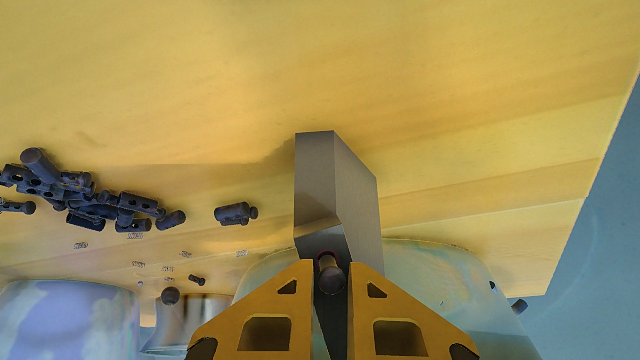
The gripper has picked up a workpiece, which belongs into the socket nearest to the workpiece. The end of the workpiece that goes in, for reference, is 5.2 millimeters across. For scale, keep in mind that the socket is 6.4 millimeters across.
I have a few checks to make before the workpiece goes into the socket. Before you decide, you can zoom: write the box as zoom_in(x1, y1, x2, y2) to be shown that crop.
zoom_in(280, 220, 380, 320)
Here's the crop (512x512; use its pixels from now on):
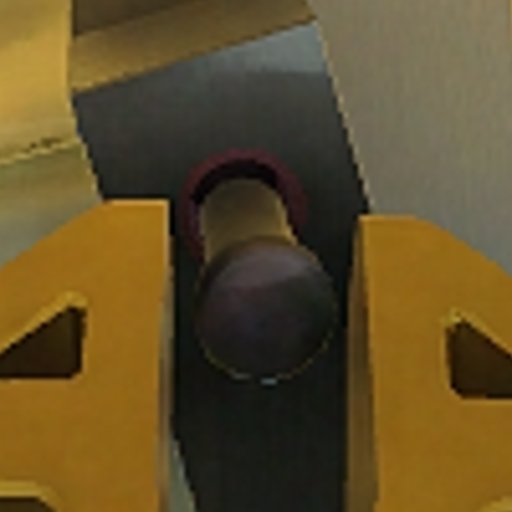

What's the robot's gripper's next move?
It's lined up and straight, so guide it straight in.
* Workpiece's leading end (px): (241, 217)
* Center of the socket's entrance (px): (241, 211)
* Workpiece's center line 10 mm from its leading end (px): (254, 272)
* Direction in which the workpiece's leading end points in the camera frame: [-0.06, -0.09, 0.99]
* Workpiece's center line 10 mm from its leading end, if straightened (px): (254, 268)
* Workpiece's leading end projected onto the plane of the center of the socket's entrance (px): (238, 208)
